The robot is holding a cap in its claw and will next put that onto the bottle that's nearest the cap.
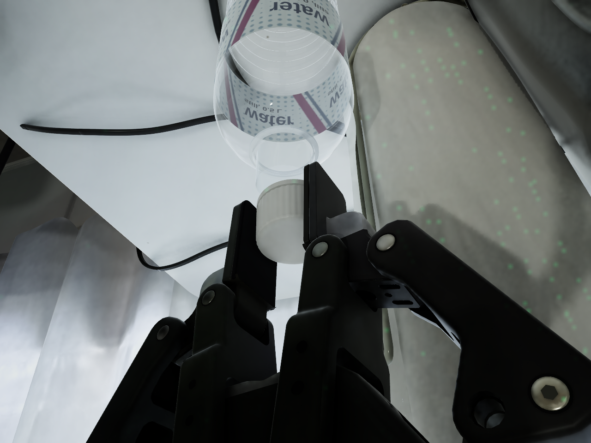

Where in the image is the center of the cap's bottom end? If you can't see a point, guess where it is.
[293, 206]
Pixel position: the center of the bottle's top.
[283, 185]
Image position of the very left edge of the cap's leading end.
[256, 207]
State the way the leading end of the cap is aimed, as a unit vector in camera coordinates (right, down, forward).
[-0.03, -0.73, 0.69]
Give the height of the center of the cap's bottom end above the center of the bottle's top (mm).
9 mm
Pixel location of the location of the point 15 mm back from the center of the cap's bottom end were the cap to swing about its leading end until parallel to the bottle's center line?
[293, 239]
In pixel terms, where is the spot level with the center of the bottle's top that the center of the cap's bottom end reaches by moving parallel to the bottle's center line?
[292, 188]
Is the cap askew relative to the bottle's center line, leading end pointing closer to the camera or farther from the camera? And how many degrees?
farther, 7°
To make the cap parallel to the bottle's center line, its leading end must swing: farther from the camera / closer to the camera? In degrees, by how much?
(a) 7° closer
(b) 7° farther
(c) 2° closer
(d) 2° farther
a
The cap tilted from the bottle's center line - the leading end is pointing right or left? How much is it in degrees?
0°
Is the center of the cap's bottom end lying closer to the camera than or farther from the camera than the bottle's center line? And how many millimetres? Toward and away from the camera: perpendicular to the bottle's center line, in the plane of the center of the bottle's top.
farther, 2 mm
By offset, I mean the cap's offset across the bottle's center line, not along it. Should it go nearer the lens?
Yes
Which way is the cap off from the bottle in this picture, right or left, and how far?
Right, 3 mm
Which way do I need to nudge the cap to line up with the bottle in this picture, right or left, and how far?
Left, 3 mm
